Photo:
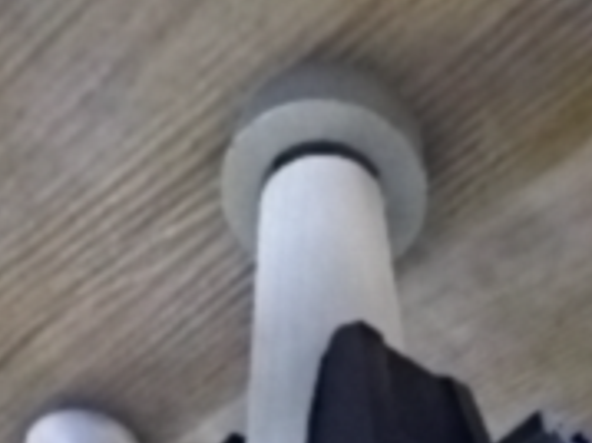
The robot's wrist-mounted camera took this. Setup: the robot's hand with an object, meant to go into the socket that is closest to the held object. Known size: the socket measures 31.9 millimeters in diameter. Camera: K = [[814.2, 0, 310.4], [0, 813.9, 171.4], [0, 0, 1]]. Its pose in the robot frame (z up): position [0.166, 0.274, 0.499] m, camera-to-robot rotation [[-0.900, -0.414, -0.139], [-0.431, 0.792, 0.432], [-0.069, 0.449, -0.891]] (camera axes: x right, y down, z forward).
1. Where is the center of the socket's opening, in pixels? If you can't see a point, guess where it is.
[322, 197]
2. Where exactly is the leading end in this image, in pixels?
[321, 205]
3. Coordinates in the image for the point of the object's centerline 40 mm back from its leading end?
[326, 320]
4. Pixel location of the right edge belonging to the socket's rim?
[385, 205]
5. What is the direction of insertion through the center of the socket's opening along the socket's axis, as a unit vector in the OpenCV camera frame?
[0.07, -0.45, 0.89]
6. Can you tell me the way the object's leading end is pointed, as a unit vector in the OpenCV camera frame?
[-0.02, -0.56, 0.83]
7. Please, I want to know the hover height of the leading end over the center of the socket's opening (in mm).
4.1 mm
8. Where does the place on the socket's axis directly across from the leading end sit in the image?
[321, 205]
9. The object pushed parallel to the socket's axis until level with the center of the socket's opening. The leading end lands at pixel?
[322, 197]
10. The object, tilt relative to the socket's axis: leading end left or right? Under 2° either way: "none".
left
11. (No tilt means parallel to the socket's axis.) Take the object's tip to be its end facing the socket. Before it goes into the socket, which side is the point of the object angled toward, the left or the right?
It's angled toward the left.
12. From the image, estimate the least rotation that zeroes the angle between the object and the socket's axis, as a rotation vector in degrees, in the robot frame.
[4, 8, 0]
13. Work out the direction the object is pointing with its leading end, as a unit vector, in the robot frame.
[0.13, -0.08, -0.99]
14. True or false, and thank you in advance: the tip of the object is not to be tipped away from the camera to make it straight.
False
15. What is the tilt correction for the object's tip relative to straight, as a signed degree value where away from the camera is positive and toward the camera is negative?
+7°
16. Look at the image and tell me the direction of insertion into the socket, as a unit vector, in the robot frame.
[0.00, 0.00, -1.00]
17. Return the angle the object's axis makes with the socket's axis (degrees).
9°
